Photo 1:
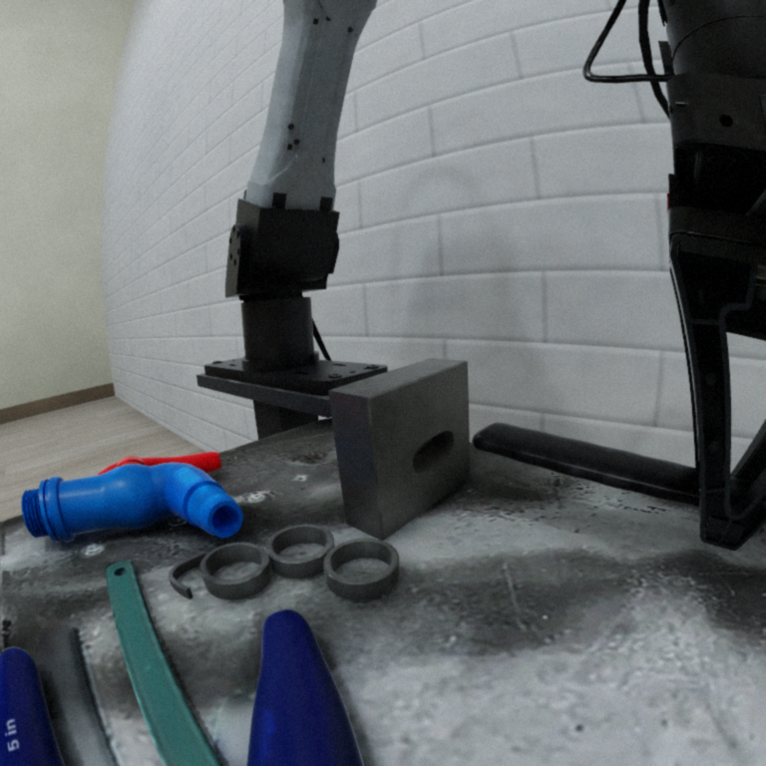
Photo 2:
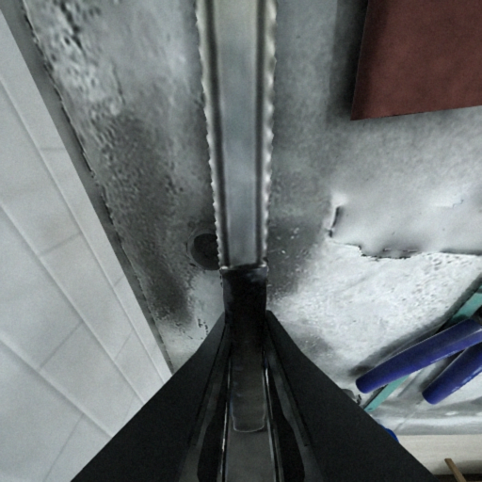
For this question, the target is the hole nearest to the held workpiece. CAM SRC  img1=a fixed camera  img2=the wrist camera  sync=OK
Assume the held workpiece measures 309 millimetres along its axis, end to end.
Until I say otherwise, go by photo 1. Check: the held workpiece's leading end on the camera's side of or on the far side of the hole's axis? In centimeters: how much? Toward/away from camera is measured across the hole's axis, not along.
0.5 cm to the far side
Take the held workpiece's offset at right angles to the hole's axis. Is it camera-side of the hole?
No.
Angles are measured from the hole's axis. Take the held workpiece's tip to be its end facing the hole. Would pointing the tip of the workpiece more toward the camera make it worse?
Yes
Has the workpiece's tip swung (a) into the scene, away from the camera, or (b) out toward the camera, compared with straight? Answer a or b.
b
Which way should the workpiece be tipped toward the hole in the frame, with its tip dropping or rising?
dropping
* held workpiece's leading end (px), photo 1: [481, 432]
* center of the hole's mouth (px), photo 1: [434, 450]
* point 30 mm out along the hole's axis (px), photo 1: [508, 468]
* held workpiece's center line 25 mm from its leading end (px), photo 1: [546, 449]
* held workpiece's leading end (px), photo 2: [248, 427]
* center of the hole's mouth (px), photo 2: [259, 421]
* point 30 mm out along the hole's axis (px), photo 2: [261, 403]
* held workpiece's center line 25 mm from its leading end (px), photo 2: [248, 407]
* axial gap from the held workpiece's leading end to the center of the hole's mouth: 1.5 cm
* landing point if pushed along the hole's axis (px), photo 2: [248, 435]
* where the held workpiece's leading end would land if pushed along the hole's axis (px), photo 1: [447, 426]
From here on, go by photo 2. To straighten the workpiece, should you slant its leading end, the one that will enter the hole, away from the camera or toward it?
away
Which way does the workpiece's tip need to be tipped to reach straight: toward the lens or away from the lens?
Away from the lens, by 4°.
